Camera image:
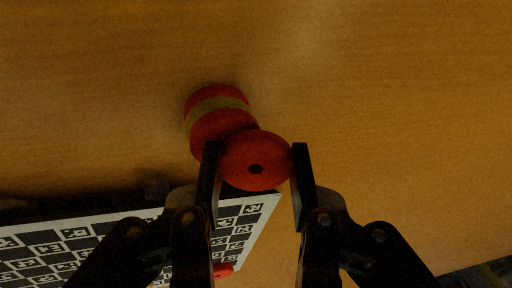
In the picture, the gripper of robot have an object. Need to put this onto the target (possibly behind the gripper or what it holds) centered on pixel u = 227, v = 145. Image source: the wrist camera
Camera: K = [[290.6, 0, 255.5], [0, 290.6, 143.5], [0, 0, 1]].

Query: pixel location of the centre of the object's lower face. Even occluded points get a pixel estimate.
[255, 155]
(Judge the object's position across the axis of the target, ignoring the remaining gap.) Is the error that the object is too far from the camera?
Yes
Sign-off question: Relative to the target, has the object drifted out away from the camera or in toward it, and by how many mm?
Out away from the camera, 5.3 mm
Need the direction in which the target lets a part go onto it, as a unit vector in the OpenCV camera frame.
[-0.26, -0.73, 0.63]
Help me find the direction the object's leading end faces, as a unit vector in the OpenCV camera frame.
[0.00, -0.69, 0.72]
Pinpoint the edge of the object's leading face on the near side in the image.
[249, 128]
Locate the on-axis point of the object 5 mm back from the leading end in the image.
[255, 162]
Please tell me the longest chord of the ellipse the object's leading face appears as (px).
73
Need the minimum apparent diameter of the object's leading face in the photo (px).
51
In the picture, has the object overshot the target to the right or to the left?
It has overshot to the right.
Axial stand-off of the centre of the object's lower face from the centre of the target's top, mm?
7.5 mm
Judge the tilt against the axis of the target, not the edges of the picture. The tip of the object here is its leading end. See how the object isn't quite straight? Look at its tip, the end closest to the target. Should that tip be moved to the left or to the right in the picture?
Left
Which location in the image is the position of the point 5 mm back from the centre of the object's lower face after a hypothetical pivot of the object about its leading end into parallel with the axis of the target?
[258, 163]
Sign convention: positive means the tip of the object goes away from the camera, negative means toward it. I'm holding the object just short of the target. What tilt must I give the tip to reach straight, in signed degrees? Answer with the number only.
-8.1
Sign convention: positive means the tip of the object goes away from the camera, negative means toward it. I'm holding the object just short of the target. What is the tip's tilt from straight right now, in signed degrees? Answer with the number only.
8.1
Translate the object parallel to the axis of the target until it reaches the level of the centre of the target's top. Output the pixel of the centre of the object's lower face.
[252, 145]
